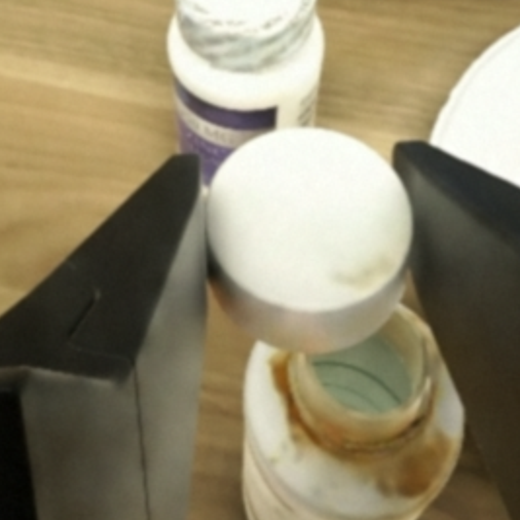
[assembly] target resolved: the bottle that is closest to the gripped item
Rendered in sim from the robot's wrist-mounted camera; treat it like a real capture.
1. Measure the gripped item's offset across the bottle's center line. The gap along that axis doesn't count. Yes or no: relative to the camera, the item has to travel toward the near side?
No
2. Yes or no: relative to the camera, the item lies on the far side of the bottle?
No
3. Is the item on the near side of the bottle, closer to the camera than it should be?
Yes
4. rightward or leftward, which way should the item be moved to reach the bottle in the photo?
rightward
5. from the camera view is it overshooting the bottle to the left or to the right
to the left
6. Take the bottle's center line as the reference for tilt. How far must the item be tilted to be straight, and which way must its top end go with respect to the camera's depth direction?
3.0 degrees, top end toward the camera
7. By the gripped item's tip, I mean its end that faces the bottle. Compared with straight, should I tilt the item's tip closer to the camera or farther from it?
Farther from the camera.
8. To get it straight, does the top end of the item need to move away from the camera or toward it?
Toward
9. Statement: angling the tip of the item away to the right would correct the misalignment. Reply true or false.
false
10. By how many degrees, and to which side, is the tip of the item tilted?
2.5° to the right
